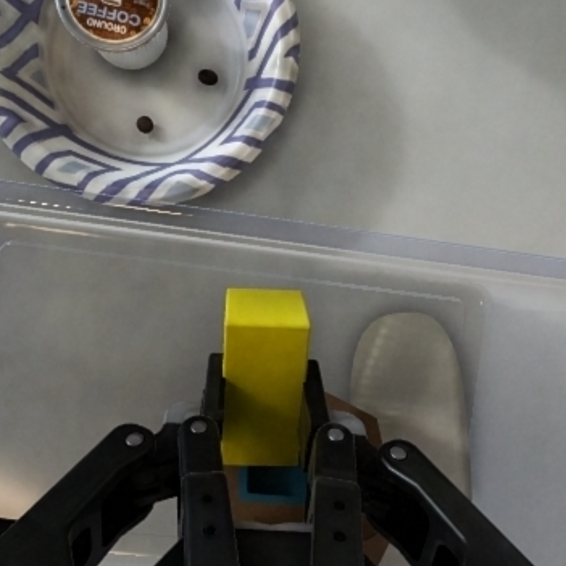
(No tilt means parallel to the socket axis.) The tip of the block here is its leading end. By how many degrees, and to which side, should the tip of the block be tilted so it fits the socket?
7° to the left

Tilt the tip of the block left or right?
Left

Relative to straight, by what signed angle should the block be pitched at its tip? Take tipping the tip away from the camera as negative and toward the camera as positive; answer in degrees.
-12°

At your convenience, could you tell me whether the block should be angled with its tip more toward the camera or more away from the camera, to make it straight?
Away

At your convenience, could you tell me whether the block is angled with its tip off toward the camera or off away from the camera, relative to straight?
Toward

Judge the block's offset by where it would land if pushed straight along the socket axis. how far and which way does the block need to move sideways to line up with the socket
14.3 mm right
